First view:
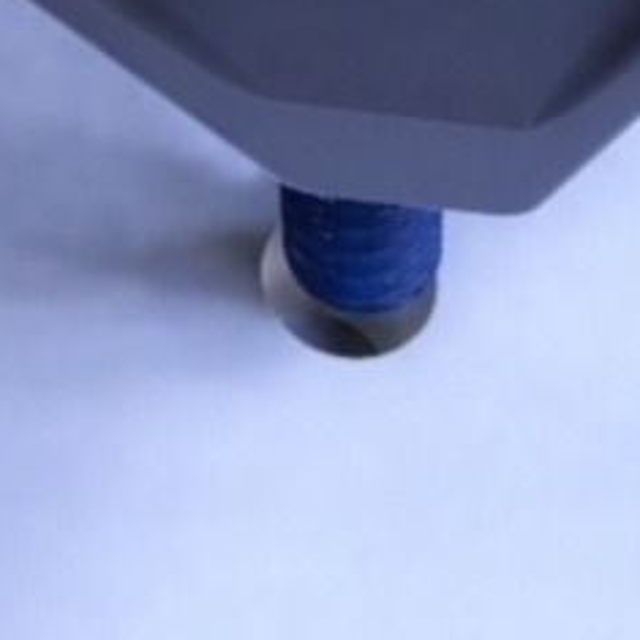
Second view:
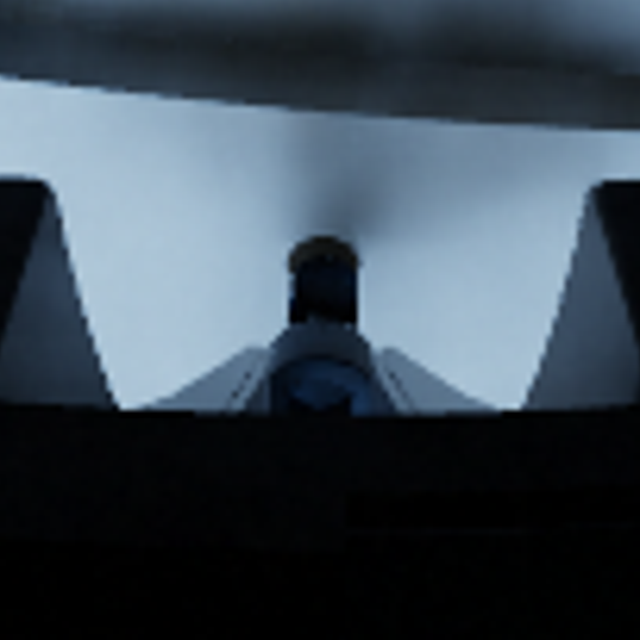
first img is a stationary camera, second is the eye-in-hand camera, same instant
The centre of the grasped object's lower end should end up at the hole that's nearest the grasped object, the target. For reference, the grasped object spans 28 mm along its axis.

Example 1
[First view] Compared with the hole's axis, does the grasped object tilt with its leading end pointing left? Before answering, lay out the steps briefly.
Leading end at (362, 247)
10 mm back along its center line: (360, 154)
If it were straight, that would be at (396, 155)
The difference has a component of 34.2 px left
At about 20.64 px/mm, that's 34.2 / 20.64 = 1.7 mm
Its tail end leans asin(1.7 / 10) = 10° that way, so its leading end points right
Answer: no
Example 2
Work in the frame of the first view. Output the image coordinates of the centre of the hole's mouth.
(349, 276)
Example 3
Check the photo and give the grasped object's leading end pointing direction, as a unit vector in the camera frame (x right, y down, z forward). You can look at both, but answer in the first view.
[0.07, 0.51, 0.86]
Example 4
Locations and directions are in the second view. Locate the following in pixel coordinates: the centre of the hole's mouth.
(323, 265)
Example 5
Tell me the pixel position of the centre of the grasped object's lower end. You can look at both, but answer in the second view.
(324, 281)
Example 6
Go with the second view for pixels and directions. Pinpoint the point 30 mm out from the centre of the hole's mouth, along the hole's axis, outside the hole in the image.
(316, 431)
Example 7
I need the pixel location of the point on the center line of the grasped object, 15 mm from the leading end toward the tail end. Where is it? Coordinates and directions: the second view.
(321, 343)
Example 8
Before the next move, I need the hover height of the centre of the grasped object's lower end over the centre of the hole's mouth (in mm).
3.0
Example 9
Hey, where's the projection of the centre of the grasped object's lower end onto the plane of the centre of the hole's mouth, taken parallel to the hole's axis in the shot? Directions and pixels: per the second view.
(325, 266)
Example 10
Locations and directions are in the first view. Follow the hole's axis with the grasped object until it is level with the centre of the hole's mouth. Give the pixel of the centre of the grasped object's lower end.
(353, 273)
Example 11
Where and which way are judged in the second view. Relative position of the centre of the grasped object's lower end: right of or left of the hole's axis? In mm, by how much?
0.2 mm right
